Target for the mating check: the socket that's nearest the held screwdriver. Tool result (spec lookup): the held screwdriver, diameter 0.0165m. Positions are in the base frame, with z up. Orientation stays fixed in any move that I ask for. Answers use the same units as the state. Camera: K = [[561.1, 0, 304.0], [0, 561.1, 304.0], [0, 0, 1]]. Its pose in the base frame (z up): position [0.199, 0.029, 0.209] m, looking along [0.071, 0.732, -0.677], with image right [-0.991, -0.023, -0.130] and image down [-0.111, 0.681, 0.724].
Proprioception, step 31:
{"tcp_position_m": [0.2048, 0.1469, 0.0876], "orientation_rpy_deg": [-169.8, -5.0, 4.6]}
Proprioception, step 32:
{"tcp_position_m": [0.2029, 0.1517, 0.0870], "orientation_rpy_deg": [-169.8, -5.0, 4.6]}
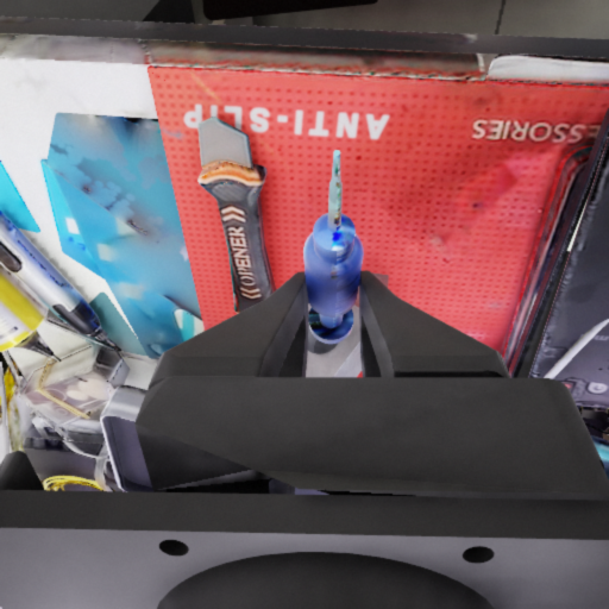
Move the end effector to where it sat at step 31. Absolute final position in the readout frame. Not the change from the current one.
[0.2048, 0.1469, 0.0876]
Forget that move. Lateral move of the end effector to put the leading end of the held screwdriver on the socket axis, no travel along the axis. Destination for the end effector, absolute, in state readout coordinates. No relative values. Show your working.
Now at [0.2029, 0.1517, 0.0870]
Move by [0.0083, 0.0013, -0.0018]
x: 0.2029 + 0.0083 = 0.2112
y: 0.1517 + 0.0013 = 0.1530
z: 0.0870 - 0.0018 = 0.0852
Answer: [0.2112, 0.1530, 0.0852]
